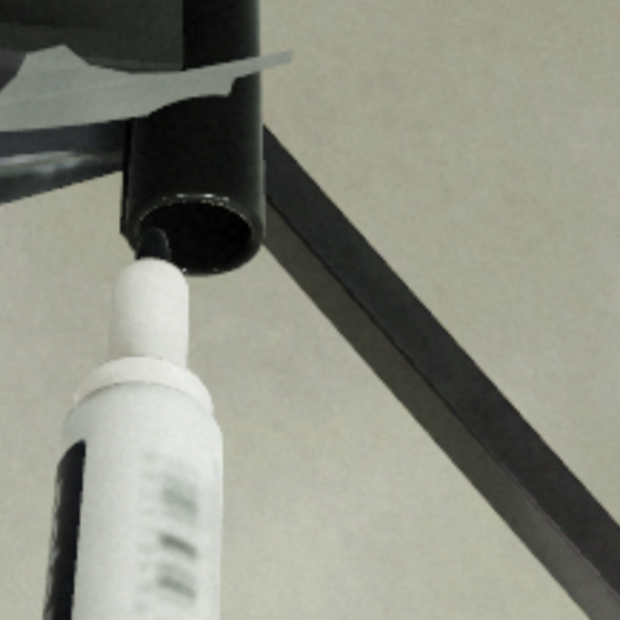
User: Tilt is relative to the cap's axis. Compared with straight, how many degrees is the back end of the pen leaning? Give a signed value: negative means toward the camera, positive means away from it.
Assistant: -15°
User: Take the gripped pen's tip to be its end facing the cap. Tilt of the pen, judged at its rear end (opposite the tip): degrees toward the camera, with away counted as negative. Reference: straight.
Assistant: 15°
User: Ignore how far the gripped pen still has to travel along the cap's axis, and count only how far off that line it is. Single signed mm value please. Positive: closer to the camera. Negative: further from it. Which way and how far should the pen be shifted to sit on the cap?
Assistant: -4.4
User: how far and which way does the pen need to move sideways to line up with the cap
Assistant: 4.1 mm right
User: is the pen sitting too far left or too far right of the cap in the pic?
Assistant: too far left
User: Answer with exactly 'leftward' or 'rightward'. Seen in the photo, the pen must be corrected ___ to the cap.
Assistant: rightward
